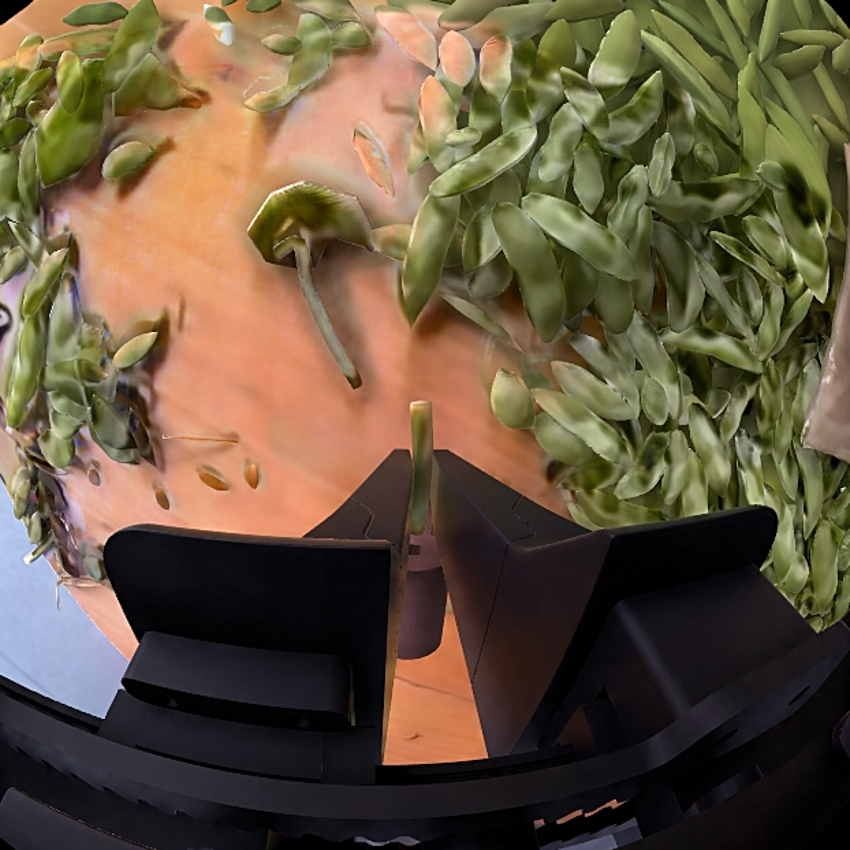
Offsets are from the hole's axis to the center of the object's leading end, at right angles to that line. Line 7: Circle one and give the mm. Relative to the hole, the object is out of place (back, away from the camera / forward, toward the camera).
Forward, toward the camera, 4.5 mm
